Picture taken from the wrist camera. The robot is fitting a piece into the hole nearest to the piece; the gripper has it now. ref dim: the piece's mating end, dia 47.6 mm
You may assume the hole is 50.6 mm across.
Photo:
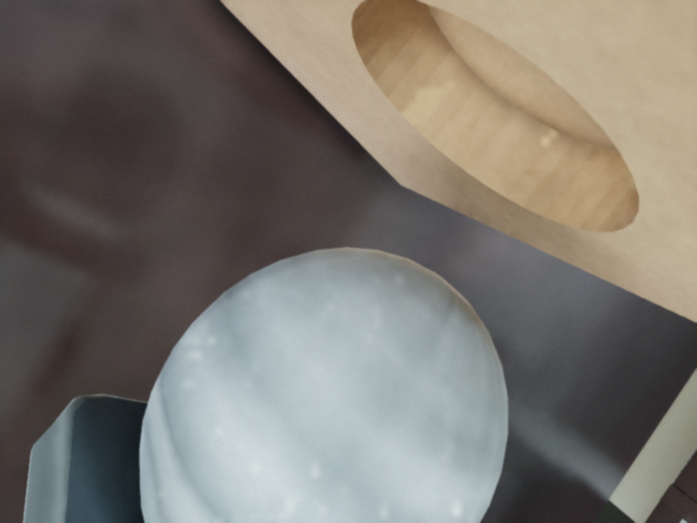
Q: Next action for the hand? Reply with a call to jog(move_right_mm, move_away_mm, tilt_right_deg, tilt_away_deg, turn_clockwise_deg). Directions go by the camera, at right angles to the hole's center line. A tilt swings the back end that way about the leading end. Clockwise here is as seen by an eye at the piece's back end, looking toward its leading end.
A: jog(-11.9, -2.1, 4, -10, 0)
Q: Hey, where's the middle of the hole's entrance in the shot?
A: (481, 128)
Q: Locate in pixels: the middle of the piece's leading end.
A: (452, 289)
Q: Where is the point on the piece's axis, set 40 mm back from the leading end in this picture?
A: (288, 465)
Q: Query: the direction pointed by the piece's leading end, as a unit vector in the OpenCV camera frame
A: [0.65, -0.74, -0.18]
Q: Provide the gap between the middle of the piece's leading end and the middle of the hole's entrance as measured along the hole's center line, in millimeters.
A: 21.9 mm
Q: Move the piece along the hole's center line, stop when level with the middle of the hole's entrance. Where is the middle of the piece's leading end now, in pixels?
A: (541, 178)
